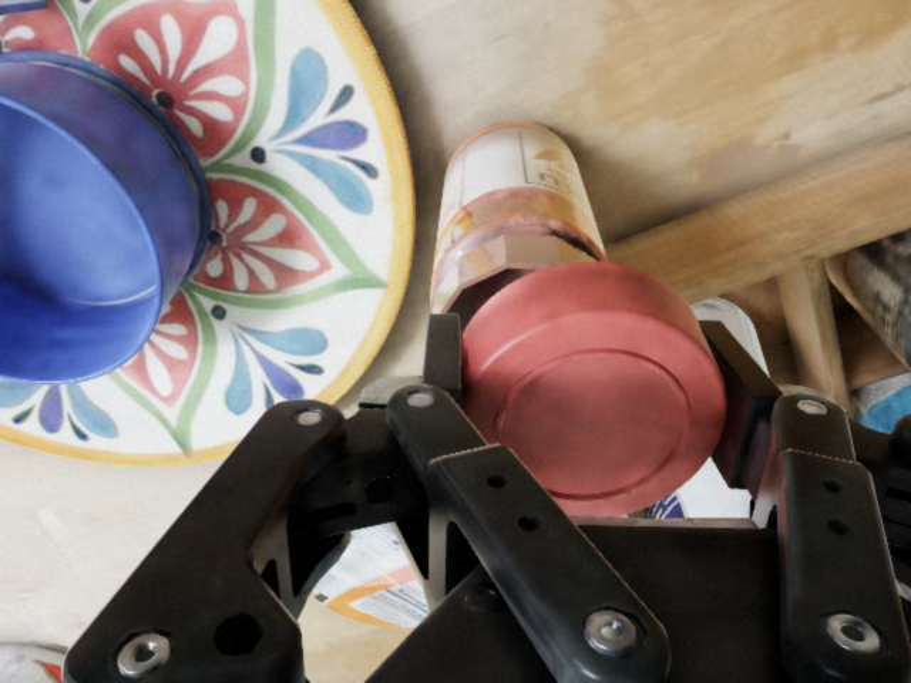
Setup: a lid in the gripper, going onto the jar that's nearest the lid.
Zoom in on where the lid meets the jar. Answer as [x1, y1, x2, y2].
[300, 120, 810, 630]
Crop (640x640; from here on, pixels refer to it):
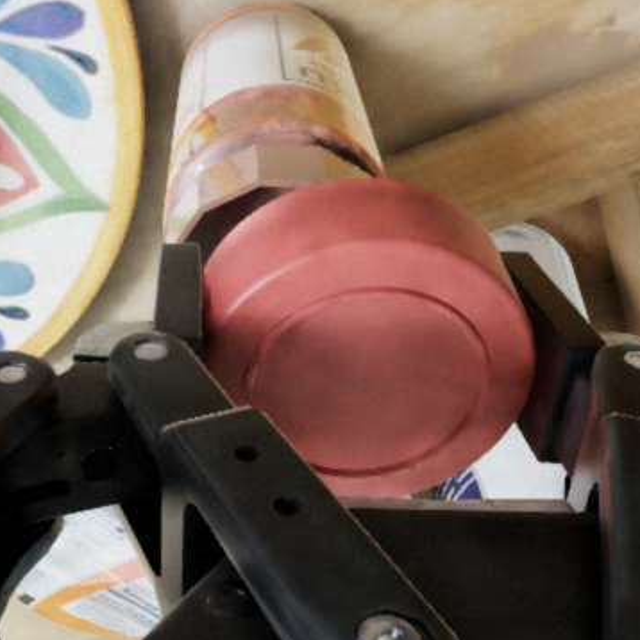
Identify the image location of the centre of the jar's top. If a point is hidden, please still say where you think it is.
(283, 287)
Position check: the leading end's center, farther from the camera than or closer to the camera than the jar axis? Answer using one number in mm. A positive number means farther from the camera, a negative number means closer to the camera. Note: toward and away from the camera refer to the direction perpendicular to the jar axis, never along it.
-4.7
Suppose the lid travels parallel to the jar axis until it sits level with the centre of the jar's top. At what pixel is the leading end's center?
(335, 259)
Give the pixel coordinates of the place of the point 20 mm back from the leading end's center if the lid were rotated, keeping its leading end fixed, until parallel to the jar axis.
(363, 389)
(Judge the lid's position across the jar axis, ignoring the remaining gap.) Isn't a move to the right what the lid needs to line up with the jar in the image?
No
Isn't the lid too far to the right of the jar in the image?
Yes
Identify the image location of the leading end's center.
(347, 317)
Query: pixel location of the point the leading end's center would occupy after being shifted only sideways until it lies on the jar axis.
(291, 347)
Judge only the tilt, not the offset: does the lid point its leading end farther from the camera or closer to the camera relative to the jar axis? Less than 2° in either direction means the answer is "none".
none
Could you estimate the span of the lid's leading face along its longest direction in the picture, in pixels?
318 px
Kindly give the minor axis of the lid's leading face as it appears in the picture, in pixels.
252 px
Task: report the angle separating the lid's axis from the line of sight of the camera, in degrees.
37°
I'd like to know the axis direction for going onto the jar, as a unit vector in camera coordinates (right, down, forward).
[0.02, -0.54, 0.84]
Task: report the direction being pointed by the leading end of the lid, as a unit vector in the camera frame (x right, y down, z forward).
[0.00, -0.55, 0.84]
